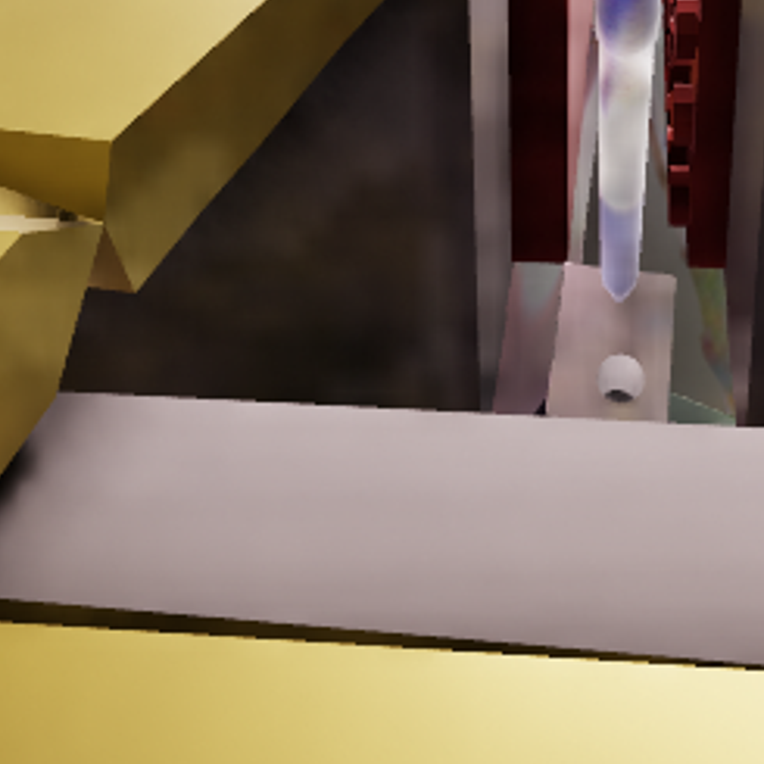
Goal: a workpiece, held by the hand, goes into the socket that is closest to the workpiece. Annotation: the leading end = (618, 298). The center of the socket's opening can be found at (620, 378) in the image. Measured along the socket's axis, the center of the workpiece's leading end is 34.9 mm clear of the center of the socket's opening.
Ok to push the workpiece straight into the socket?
Not yet. Swing the workpiece's tail end 6° further from the camera, pivoting on its leading end. Move the workpiece 2 mm to the right and 3 mm nearer to the camera. Then slide it straight in.

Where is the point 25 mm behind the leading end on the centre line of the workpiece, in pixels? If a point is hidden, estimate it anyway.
(620, 256)

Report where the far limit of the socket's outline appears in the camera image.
(622, 354)

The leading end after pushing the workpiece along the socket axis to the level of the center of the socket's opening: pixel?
(613, 364)

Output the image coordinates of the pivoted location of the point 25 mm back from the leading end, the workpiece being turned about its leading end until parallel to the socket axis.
(623, 242)

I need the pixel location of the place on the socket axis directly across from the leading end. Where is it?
(626, 314)
